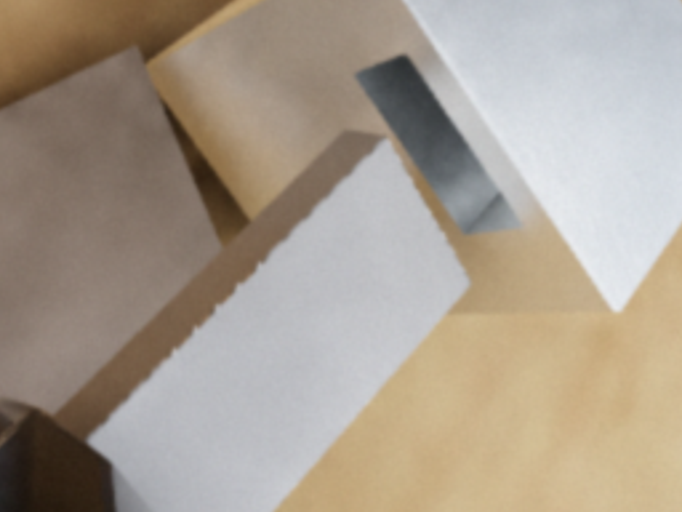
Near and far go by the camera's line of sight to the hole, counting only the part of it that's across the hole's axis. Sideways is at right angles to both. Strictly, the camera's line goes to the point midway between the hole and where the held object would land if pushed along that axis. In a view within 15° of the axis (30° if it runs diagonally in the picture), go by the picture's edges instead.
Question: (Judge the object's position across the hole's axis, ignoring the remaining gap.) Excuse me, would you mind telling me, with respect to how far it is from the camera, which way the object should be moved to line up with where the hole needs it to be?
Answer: Nearer the camera
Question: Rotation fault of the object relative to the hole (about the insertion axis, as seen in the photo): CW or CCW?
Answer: CW
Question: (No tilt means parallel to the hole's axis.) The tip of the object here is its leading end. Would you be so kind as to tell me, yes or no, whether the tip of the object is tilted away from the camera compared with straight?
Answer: No
